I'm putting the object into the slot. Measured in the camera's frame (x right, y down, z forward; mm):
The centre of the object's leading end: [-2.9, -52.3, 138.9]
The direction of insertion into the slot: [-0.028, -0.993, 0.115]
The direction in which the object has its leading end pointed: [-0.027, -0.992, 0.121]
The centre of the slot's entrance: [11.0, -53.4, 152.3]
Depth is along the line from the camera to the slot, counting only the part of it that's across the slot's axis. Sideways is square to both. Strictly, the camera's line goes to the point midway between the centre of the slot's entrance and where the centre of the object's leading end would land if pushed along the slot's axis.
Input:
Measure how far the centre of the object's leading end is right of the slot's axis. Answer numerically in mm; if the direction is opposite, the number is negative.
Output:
-13.4
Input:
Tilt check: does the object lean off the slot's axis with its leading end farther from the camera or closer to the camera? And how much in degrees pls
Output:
0 degrees
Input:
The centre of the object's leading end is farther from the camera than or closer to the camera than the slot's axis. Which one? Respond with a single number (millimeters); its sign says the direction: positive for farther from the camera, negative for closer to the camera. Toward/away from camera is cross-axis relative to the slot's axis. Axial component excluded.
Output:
-13.8
